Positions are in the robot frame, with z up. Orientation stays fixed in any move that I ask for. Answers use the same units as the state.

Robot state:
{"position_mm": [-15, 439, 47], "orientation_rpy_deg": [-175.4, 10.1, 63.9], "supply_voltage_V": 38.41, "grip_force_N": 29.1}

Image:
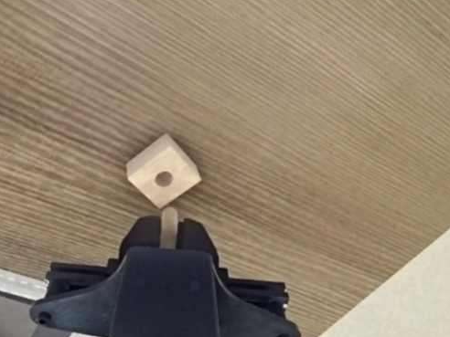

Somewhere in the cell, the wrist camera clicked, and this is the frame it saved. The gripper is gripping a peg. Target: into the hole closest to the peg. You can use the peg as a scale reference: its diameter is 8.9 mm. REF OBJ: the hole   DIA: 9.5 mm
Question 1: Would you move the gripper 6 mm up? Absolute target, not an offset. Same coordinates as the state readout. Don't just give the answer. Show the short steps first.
Now at [-15, 439, 47]
Move by [0, 0, 6]
x: -15 + 0 = -15
y: 439 + 0 = 439
z: 47 + 6 = 53
=> [-15, 439, 53]
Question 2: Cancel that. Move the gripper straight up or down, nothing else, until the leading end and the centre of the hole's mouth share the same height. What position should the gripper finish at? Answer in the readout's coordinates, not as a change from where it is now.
[-15, 439, 43]
